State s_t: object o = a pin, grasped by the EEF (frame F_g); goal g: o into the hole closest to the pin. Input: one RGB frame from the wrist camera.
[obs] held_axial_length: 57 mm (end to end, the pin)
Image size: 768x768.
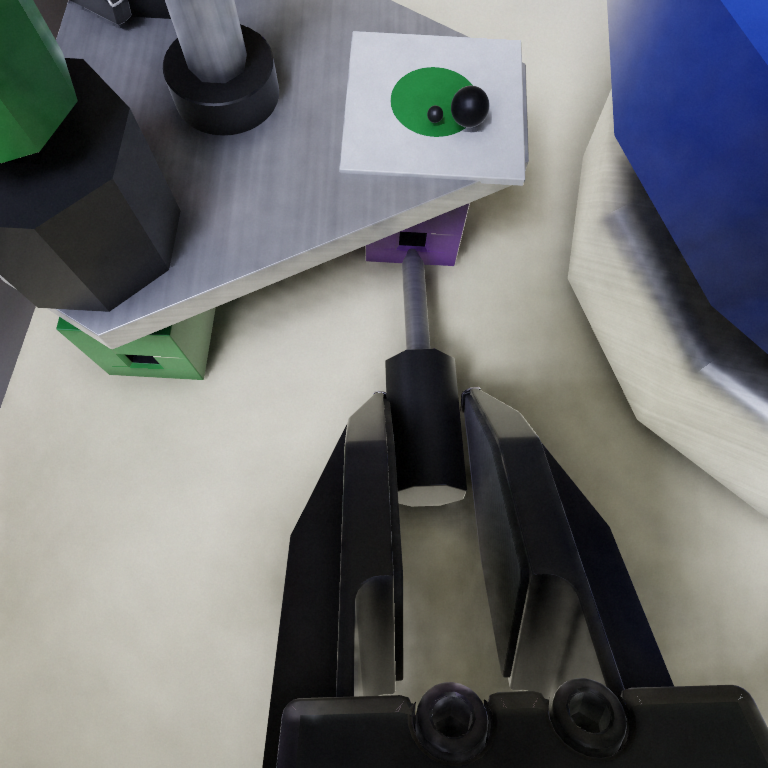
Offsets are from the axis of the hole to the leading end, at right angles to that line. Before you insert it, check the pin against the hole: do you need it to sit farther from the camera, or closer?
Farther
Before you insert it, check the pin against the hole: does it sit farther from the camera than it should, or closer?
Closer
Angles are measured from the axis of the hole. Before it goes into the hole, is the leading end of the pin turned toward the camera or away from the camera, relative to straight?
away
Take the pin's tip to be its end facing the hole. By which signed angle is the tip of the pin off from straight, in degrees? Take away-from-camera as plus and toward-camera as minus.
+6°
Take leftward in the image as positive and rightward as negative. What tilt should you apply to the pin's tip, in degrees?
-5°
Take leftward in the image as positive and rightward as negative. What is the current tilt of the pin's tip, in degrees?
5°
